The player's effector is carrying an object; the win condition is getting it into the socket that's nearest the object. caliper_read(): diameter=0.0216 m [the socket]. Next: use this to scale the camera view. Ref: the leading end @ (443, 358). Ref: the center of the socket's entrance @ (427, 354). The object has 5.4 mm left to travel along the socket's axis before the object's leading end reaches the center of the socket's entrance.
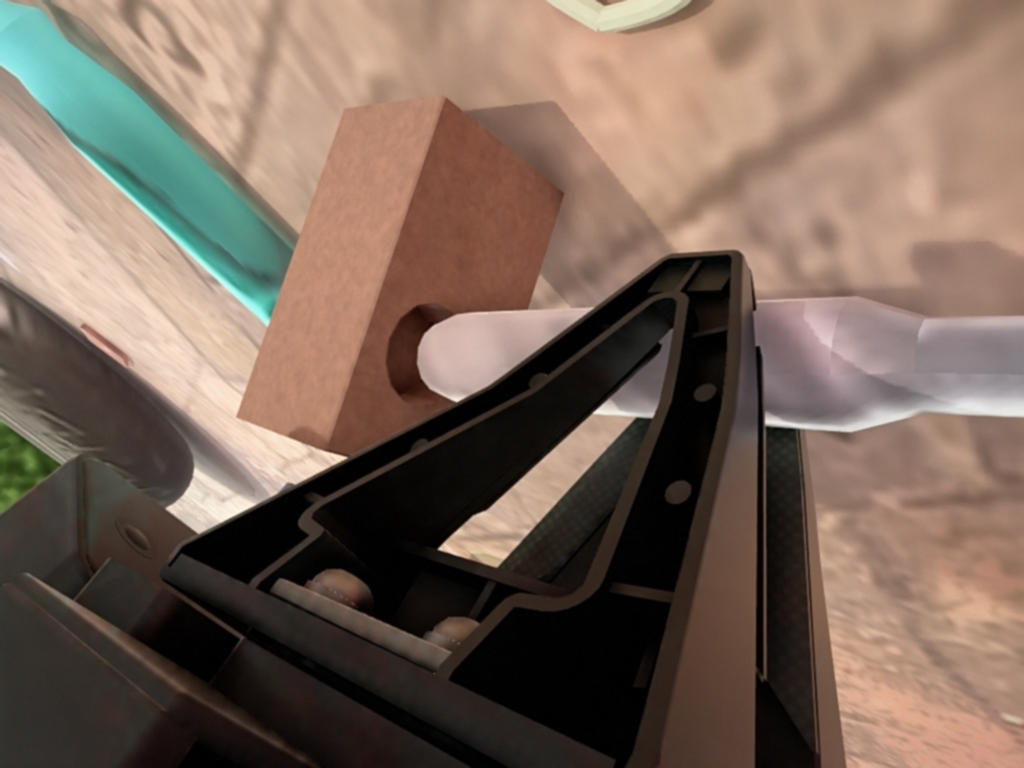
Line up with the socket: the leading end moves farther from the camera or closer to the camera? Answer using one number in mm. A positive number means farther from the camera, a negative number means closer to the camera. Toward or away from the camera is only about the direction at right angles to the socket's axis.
0.5
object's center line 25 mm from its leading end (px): (539, 359)
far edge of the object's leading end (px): (469, 363)
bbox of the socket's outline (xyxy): [386, 302, 465, 406]
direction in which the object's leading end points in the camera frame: [-0.75, -0.03, 0.66]
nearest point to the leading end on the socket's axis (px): (445, 358)
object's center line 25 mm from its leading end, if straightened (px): (536, 377)
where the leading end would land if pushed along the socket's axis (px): (425, 354)
